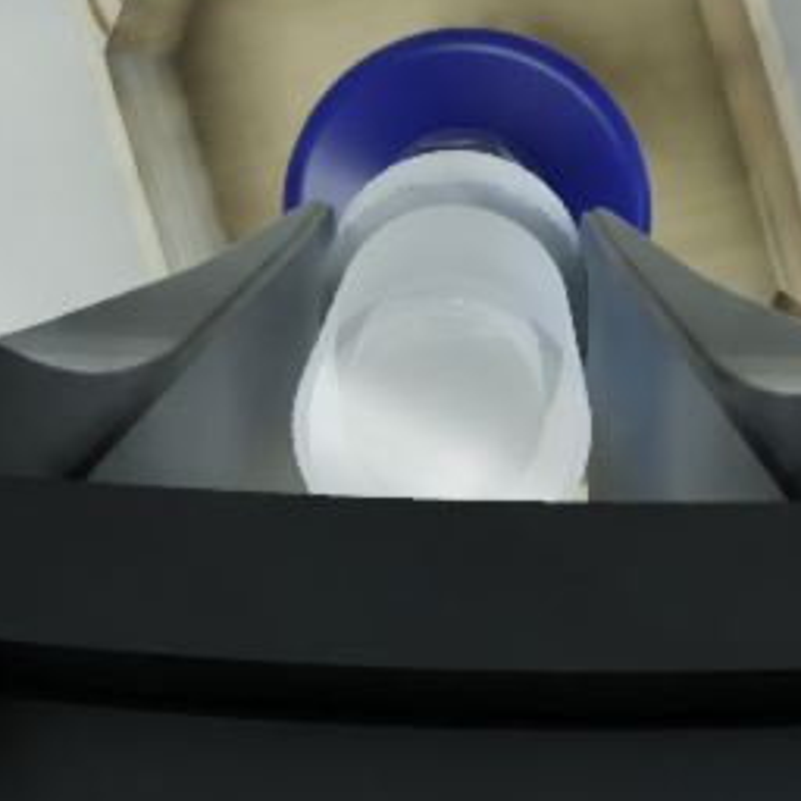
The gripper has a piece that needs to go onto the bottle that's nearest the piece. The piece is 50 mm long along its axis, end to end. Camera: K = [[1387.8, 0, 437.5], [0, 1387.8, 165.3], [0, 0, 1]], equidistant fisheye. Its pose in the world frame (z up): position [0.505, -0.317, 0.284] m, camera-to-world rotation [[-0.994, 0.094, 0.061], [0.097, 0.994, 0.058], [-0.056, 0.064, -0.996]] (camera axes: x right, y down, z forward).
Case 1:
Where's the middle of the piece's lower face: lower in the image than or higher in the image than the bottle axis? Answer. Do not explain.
lower
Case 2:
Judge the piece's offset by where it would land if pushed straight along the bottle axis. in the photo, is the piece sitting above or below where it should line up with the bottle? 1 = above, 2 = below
2
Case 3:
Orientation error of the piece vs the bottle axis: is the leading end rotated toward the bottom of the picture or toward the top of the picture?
up
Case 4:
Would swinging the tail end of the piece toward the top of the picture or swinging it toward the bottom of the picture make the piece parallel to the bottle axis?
up
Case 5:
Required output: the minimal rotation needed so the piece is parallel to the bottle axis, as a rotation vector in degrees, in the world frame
[5, 1, 0]
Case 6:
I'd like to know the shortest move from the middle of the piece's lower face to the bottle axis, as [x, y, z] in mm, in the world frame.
[0.2, -3.0, 0.0]
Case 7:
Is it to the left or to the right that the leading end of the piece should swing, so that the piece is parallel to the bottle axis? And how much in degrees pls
1° right
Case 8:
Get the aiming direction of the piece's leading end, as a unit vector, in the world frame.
[0.01, -0.09, -1.00]
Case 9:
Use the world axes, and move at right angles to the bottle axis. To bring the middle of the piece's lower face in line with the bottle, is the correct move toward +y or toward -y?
-y
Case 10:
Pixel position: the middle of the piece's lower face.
[456, 278]
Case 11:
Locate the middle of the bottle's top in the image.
[459, 231]
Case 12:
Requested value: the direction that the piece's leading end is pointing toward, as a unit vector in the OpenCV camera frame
[0.04, -0.15, 0.99]
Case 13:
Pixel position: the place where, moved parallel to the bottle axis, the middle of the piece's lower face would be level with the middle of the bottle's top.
[463, 254]
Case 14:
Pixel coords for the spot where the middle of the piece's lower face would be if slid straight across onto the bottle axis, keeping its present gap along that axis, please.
[451, 251]
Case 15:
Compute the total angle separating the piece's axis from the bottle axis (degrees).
5
